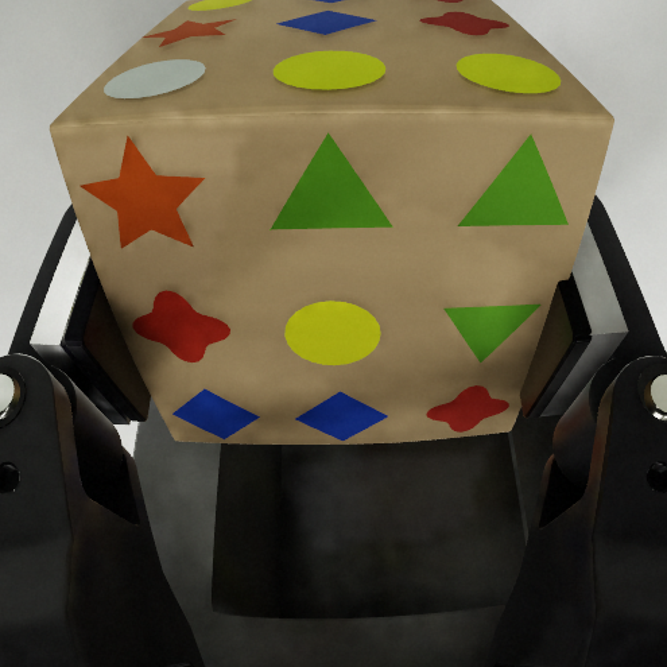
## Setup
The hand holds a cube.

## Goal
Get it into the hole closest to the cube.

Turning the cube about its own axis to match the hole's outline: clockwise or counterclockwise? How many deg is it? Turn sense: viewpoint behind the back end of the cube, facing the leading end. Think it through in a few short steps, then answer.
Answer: Across its leading end, its midline runs from (203, 326) to (485, 313)
Matched to the hole, that would run from (204, 322) to (486, 317)
So it's rolled about 2° counterclockwise
Answer: Clockwise, 2 degrees
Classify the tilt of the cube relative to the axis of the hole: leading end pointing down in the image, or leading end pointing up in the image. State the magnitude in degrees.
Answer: Down, 10 degrees
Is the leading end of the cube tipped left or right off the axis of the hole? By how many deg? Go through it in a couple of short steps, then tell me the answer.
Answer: Leading end at (343, 321)
50 mm back along its center line: (326, 56)
If it were straight, that would be at (223, 101)
The difference has a component of 89.4 px right
At about 7.54 px/mm, that's 89.4 / 7.54 = 11.9 mm
Its back end leans asin(11.9 / 50) = 14° that way, so its leading end points left
Answer: Left, 14 degrees
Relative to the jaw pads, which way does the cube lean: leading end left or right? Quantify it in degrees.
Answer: Right, 2 degrees
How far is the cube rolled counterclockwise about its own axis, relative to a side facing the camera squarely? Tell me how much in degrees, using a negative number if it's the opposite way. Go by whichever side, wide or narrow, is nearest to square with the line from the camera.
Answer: -2
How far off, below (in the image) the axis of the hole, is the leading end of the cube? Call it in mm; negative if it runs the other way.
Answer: -23.0
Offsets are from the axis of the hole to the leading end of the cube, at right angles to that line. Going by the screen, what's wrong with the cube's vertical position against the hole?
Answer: It's high
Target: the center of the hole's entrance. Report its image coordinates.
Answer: (355, 462)
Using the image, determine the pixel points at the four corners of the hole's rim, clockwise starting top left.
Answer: (230, 351), (487, 306), (537, 599), (210, 614)
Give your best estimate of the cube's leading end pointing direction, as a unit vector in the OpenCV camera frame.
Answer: [0.01, 0.78, 0.63]
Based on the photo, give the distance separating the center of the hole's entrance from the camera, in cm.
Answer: 10.2 cm
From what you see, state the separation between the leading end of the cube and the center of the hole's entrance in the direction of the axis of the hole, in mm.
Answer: 13.8 mm
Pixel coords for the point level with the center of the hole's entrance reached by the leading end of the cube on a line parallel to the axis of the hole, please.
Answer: (363, 356)
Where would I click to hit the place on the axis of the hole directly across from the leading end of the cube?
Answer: (332, 438)
